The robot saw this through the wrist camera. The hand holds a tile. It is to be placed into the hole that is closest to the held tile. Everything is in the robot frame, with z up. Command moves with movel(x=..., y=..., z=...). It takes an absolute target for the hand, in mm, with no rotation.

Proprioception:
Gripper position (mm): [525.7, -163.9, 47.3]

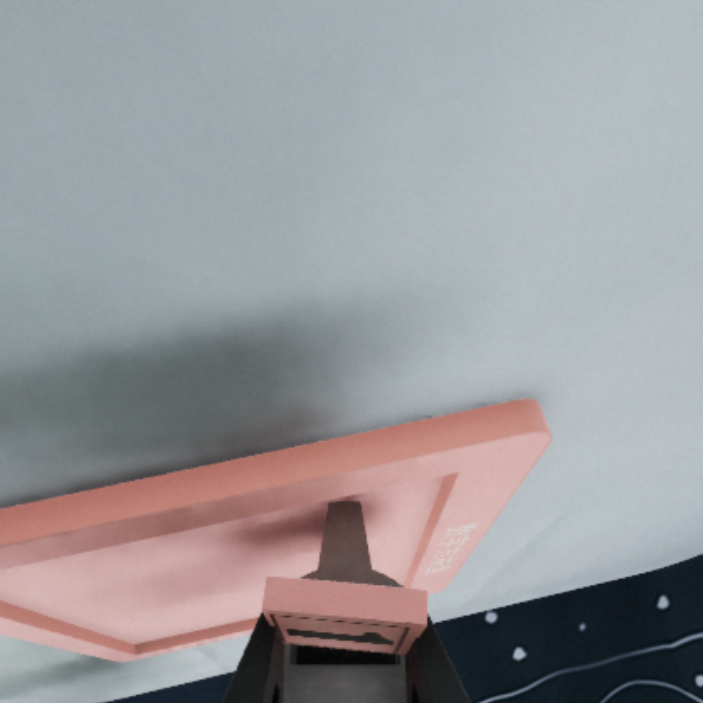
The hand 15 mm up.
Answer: movel(x=525.7, y=-163.9, z=62.3)
